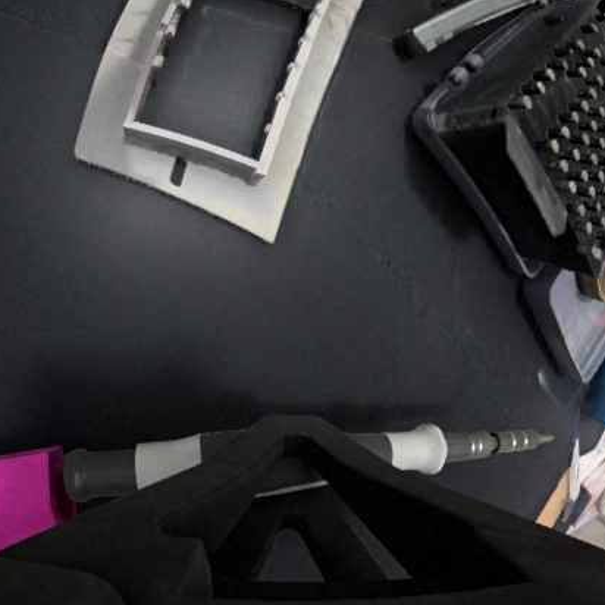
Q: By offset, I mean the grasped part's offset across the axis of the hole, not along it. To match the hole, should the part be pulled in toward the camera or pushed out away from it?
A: Pushed out
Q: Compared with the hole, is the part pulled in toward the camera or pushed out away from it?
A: Pulled in
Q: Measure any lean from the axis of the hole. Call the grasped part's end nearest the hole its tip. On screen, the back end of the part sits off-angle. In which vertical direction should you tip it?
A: Up
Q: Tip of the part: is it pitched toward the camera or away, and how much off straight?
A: Away, 5°
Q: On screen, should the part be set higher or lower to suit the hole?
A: lower
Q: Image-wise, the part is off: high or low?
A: High
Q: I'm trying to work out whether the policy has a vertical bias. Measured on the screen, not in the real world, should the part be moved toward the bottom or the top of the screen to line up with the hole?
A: Bottom
